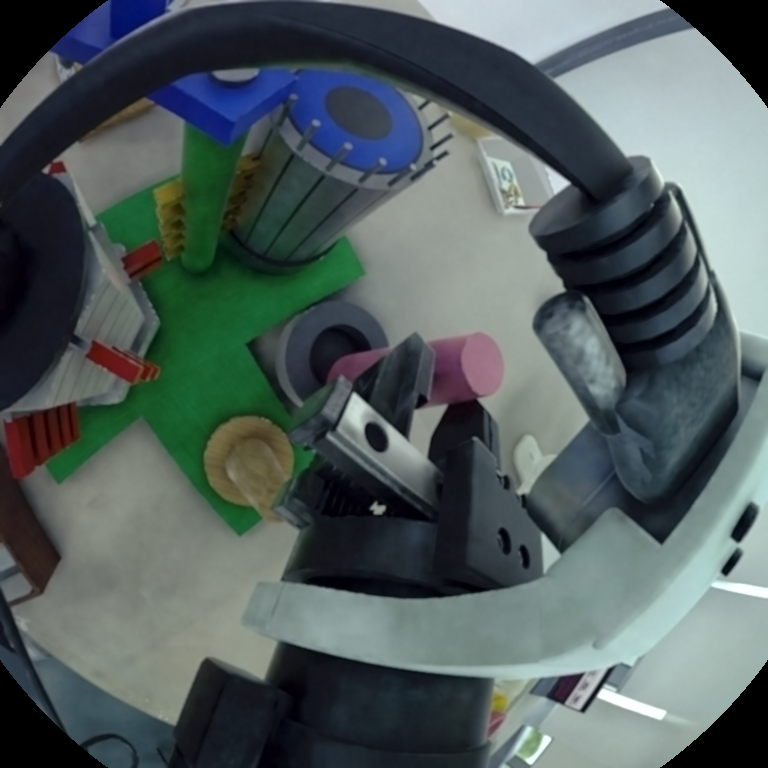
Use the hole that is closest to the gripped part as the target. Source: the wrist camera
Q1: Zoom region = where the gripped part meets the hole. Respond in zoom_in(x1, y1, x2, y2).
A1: zoom_in(190, 200, 510, 520)
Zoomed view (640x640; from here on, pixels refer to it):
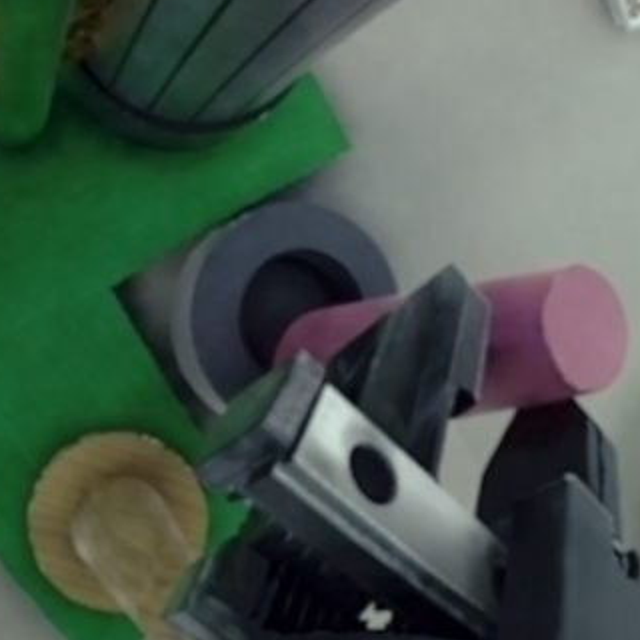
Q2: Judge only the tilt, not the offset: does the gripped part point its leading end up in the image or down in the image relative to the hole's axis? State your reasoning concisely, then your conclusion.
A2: Leading end at (334, 374)
50 mm back along its center line: (424, 358)
If it were straight, that would be at (429, 383)
The difference has a component of 25.5 px up in the image
At about 4.01 px/mm, that's 25.5 / 4.01 = 6.4 mm
Its rear end leans asin(6.4 / 50) = 7° that way, so its leading end points down in the image
Answer: down
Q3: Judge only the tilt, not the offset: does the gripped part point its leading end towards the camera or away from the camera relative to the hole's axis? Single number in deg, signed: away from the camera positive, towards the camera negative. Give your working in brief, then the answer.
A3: Leading end at (334, 374)
50 mm back along its center line: (424, 358)
If it were straight, that would be at (429, 383)
The difference has a component of 4.0 px towards the camera
At about 3.23 px/mm, that's 4.0 / 3.23 = 1.2 mm
Its rear end leans asin(1.2 / 50) = 1° that way, so its leading end points away from the camera
Answer: 1
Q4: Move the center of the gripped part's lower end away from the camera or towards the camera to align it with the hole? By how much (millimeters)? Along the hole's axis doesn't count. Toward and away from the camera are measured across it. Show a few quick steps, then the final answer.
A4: Leading end at (334, 374), hole at (305, 318)
Gap along the axis ≈ 7.2 mm
Pushed straight in, it lands at (324, 373)
Its miss has a component of 19.7 px away from the camera
Scale that way ≈ 2.78 px/mm
Offset = 19.7 / 2.78 = 7.1 mm
Answer: 7.1 mm towards
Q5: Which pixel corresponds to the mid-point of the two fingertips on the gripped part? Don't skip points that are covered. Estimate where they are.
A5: (488, 332)
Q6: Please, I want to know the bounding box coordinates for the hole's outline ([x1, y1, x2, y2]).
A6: [239, 248, 365, 388]
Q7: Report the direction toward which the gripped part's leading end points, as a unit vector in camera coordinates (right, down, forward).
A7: [-0.52, 0.09, 0.85]
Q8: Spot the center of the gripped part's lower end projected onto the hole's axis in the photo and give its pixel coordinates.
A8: (315, 317)
